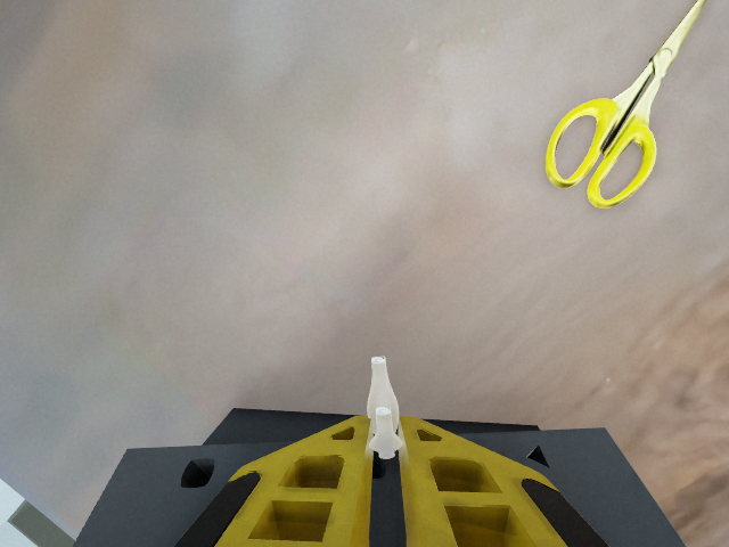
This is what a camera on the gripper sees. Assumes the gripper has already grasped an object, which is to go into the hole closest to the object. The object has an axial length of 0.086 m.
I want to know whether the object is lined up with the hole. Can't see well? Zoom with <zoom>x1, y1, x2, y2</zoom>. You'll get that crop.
<zoom>330, 400, 450, 520</zoom>
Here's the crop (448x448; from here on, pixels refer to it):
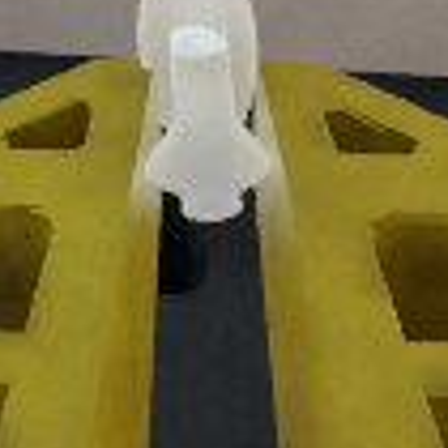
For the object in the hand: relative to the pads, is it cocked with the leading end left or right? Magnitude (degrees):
1° right
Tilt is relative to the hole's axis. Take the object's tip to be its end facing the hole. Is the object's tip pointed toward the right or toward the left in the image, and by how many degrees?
Toward the right, 3°
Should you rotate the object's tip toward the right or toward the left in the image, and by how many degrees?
Toward the left, 3°
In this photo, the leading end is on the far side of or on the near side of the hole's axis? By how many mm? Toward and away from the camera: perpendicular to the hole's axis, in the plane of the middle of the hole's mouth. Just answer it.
3.1 mm to the far side
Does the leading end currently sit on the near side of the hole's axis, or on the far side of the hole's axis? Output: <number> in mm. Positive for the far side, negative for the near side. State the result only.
3.1
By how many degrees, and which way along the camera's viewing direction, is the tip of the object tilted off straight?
13° away from the camera
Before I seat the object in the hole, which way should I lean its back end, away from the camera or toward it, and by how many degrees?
Away from the camera, by 13 degrees.
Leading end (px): (212, 208)
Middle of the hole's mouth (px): (156, 240)
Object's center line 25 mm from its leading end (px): (208, 168)
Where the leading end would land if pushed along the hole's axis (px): (210, 217)
